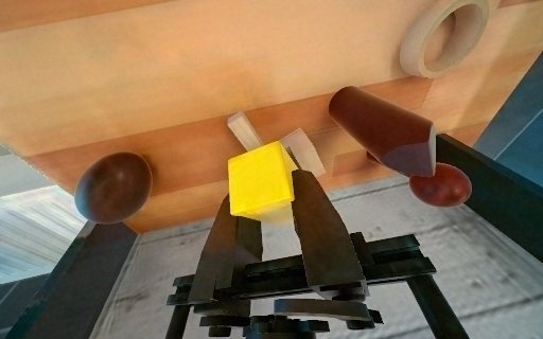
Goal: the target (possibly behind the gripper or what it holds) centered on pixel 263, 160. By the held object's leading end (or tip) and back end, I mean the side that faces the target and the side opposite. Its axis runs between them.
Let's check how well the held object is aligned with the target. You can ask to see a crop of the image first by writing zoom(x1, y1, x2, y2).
zoom(190, 70, 370, 250)
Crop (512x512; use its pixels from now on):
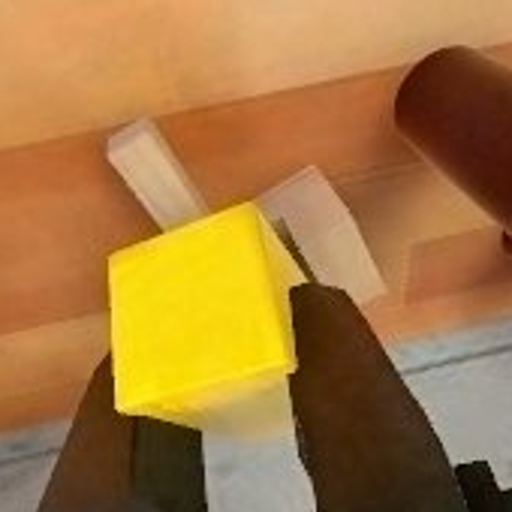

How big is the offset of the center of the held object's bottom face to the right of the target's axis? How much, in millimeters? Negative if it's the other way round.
5.4

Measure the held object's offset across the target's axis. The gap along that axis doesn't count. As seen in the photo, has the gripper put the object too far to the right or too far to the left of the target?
It has put it too far to the right.

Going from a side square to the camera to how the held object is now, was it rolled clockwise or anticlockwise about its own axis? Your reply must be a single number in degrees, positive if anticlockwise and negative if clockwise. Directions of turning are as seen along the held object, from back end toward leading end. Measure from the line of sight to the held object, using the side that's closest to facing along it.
18

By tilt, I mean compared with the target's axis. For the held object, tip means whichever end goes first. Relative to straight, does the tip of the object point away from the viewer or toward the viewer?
toward

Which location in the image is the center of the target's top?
(208, 258)

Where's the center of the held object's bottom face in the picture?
(238, 287)

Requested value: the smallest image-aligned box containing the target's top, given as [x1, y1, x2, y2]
[104, 131, 281, 345]

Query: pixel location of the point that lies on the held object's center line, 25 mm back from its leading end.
(258, 394)

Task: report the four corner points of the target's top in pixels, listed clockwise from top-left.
(104, 158), (150, 131), (281, 329), (248, 345)

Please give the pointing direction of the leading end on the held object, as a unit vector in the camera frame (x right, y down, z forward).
[-0.15, -0.88, 0.45]

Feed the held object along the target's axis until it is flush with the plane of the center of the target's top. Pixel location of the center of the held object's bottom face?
(228, 253)

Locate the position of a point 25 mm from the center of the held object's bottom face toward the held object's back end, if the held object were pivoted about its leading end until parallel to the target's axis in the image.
(262, 370)
